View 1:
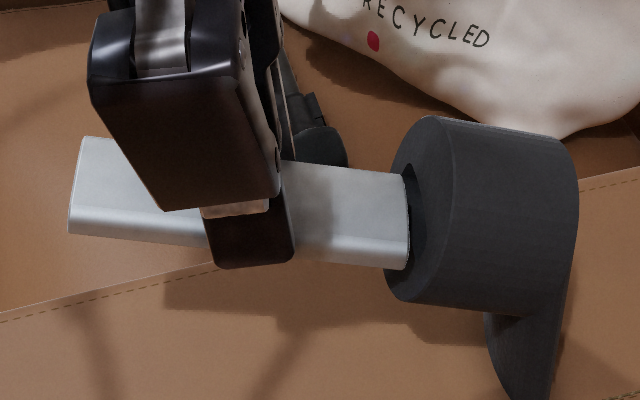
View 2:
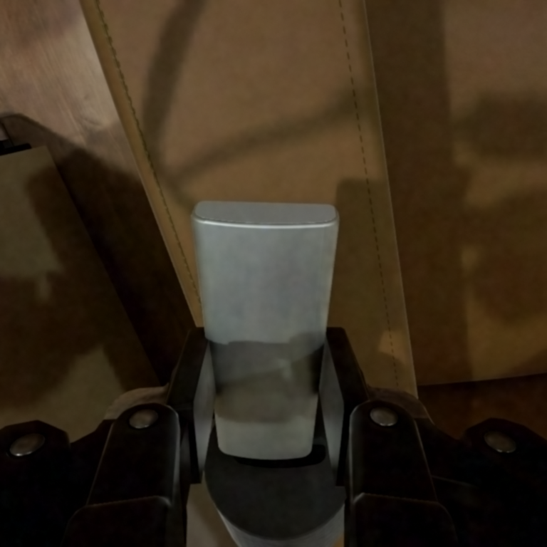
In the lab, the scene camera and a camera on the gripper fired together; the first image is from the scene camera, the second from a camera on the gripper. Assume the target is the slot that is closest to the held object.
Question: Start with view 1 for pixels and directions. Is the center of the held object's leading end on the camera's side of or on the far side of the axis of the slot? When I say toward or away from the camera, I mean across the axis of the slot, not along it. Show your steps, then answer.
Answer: View 1: leading end at (404, 218), slot at (414, 207)
View 2: leading end at (265, 446), slot at (279, 451)
Let g be the gap along the axis, d the offset away from view 1's camera, and s the offset downward in view 1
s ≈ 3.3 mm
In view 1 it looks 2.3 mm out along the axis: 0.93 g + 0.37 d = 2.3
In view 2 it looks -4.4 mm across the axis (right is positive): 0.83 d - 0.56 s = -4.4
Solving: g = 3.7 mm, d = -3.1 mm
So: Camera's side
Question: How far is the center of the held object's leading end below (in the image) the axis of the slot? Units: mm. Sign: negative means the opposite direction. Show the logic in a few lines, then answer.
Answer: Leading end at (404, 218), slot at (414, 207)
Gap along the axis ≈ 3.7 mm
Pushed straight in, it lands at (416, 220)
Its miss has a component of 11.8 px down in the image
Scale that way ≈ 3.56 px/mm
Offset = 11.8 / 3.56 = 3.3 mm
So: 3.3
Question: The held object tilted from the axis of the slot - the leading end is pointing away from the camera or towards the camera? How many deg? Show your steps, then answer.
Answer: If it were straight, the held object would be seen about 69° from end-on
It's seen about 78° from end-on
Its rear end leans 78 - 69 = 9° away from the camera, so its leading end points towards the camera
So: Towards, 9°
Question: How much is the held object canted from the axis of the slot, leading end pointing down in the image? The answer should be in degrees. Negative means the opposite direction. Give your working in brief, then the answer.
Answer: Leading end at (404, 218)
50 mm back along its center line: (225, 197)
If it were straight, that would be at (229, 192)
The difference has a component of 5.7 px down in the image
At about 3.72 px/mm, that's 5.7 / 3.72 = 1.5 mm
Its rear end leans asin(1.5 / 50) = 2° that way, so its leading end points up in the image
So: -2
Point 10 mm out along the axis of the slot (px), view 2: (276, 439)
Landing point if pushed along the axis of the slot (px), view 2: (266, 451)
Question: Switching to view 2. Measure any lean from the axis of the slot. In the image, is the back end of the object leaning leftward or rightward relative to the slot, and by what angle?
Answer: Rightward, 6°
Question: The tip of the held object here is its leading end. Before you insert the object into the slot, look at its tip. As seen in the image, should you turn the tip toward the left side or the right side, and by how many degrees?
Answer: The right side, 6 degrees
